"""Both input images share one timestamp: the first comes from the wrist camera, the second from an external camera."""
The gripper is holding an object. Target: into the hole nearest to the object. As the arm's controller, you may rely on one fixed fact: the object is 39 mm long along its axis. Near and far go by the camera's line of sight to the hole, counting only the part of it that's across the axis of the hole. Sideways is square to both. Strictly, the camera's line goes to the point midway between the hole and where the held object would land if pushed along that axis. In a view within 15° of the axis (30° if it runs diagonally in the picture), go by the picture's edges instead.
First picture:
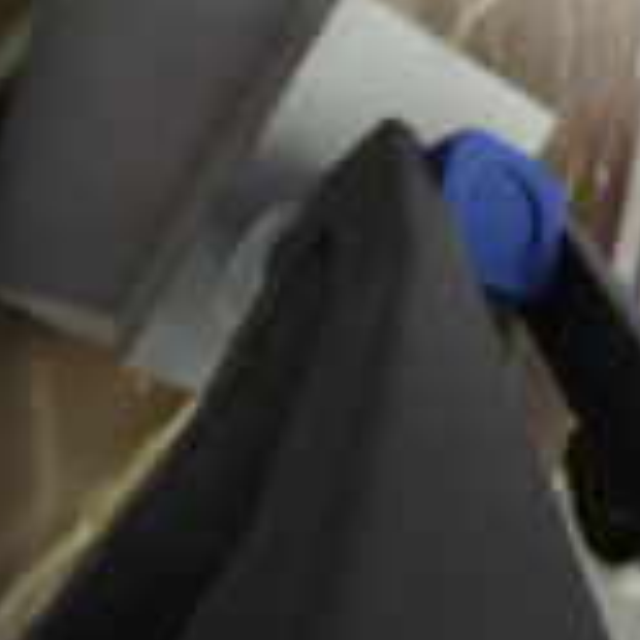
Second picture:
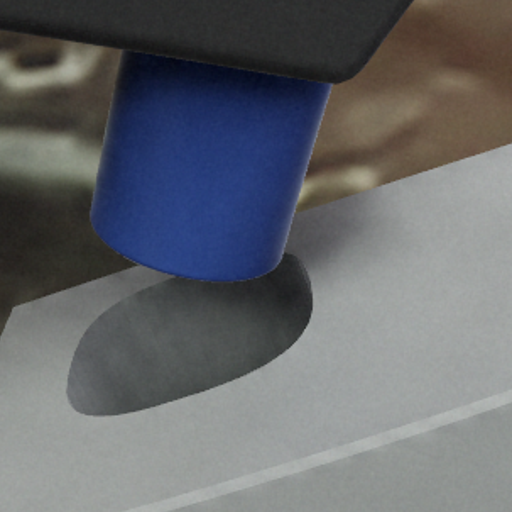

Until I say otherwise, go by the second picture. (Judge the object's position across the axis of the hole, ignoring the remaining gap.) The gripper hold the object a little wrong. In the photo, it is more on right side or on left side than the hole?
Right side
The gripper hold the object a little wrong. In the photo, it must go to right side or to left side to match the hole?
Left side
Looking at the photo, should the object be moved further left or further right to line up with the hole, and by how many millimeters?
Further left, 2.8 mm
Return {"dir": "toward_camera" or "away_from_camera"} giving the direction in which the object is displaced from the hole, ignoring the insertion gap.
{"dir": "away_from_camera"}
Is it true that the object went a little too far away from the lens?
Yes
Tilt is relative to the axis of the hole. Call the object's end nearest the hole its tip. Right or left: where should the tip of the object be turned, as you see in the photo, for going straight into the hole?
right
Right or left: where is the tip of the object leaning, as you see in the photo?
left
